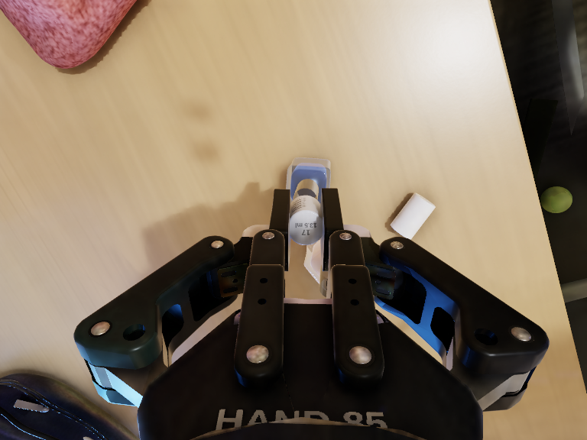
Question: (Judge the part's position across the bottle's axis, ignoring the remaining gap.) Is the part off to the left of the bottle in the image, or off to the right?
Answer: It's off to the right.
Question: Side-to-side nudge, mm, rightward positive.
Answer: -1.4 mm
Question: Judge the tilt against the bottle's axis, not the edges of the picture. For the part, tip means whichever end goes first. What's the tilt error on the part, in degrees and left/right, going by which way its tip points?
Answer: 4° left
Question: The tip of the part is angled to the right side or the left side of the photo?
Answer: It is angled to the left side.
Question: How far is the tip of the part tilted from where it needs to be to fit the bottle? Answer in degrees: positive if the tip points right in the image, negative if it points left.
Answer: -4°
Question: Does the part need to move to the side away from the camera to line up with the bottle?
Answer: No
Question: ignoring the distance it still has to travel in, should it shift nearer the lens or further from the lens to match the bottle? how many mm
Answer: nearer the lens, 2.9 mm
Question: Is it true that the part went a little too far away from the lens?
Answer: Yes
